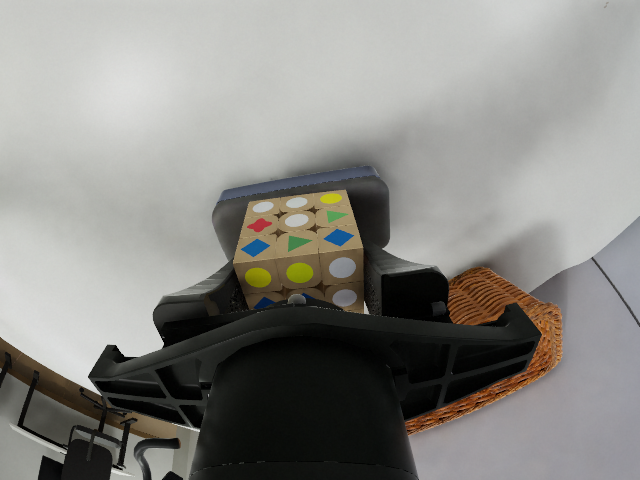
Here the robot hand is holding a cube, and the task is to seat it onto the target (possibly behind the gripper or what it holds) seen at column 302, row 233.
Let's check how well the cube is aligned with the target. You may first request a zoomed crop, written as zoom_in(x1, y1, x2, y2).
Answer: zoom_in(170, 60, 480, 370)
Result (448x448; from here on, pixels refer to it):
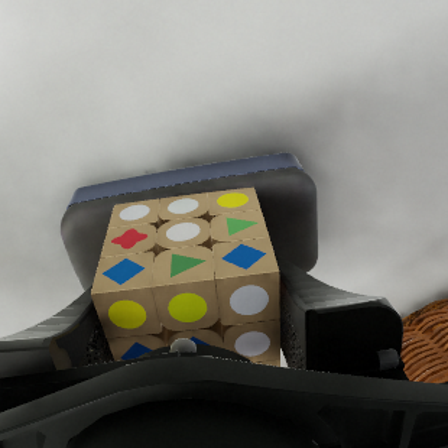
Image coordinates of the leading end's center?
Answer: [192, 253]
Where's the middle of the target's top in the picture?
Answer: [192, 250]
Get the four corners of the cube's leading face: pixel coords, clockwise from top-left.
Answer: [114, 204], [254, 186], [261, 296], [141, 310]
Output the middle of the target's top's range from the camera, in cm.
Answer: 19.4 cm
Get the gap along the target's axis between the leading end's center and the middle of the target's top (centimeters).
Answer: 0.6 cm
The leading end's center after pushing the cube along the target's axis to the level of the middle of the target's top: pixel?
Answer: [192, 245]
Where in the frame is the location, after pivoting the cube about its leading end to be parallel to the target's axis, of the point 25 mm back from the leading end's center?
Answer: [194, 294]
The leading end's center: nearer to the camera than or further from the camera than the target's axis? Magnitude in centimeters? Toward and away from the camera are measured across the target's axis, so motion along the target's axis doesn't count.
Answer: Nearer, 0.3 cm
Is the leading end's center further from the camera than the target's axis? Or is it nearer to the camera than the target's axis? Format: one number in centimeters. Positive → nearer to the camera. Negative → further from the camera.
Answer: 0.3
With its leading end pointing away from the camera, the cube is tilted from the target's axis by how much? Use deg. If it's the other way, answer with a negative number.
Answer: 5
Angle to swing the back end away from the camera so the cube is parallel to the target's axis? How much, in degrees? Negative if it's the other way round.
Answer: 5
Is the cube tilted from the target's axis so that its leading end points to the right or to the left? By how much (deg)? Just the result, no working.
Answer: Right, 1°
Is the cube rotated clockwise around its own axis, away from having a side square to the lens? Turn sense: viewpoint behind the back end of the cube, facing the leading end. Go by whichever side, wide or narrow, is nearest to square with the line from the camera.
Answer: No
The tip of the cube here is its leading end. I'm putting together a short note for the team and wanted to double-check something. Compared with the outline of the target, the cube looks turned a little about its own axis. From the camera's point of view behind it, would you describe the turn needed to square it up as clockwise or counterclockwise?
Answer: Counterclockwise
